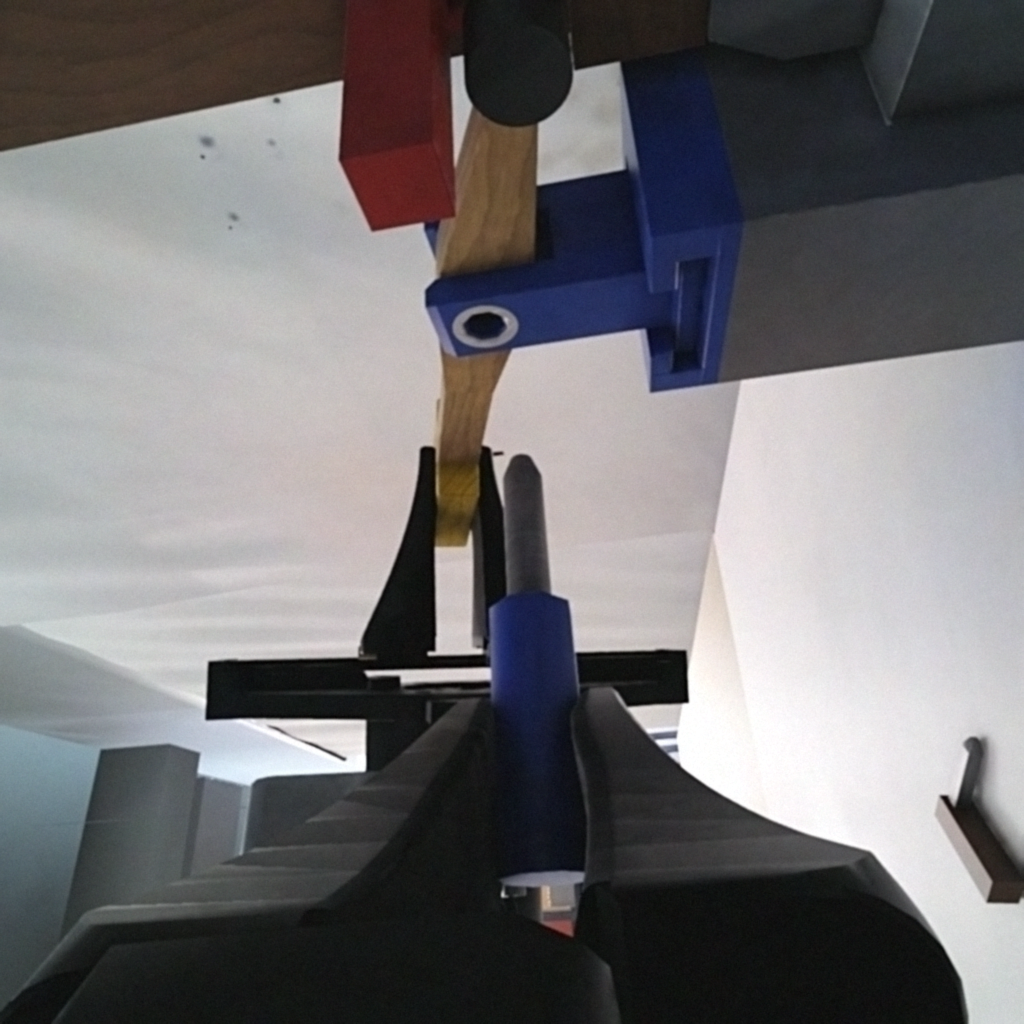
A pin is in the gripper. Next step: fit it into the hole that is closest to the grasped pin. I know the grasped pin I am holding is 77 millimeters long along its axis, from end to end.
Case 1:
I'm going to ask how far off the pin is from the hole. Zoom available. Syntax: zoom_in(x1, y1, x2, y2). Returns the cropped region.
zoom_in(310, 250, 730, 670)
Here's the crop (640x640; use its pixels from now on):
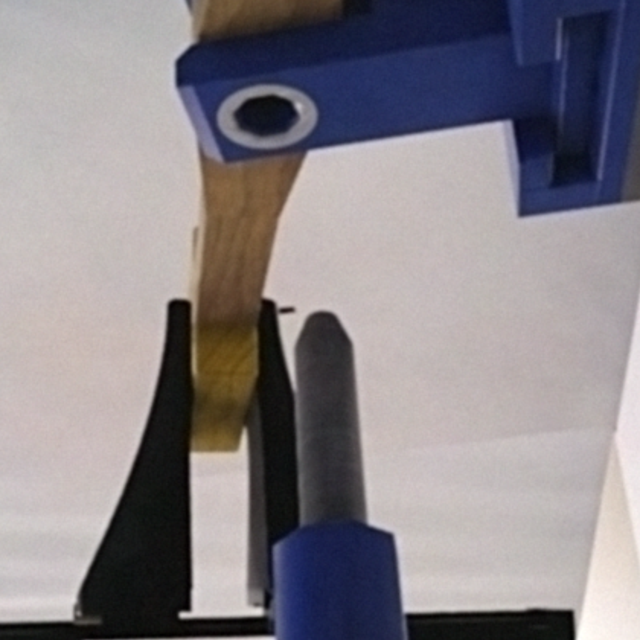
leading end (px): (321, 319)
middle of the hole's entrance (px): (267, 117)
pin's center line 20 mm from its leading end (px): (329, 445)
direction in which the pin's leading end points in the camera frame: [-0.04, -0.82, 0.57]
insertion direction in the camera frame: [-0.07, -0.92, 0.40]
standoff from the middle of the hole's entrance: 36.8 mm
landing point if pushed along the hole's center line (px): (302, 98)
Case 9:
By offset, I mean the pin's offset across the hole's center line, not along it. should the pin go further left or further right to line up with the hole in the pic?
further left
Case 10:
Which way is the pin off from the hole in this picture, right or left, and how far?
Right, 5.5 mm
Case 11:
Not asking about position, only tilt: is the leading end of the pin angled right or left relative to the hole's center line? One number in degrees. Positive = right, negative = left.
1
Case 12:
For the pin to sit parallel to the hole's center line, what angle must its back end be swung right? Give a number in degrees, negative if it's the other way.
1
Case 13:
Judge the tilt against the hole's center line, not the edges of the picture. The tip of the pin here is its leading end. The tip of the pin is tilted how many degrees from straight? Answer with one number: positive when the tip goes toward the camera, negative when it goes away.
-11°
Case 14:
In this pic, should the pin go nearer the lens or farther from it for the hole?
Farther
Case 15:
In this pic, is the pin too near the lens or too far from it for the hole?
Too near
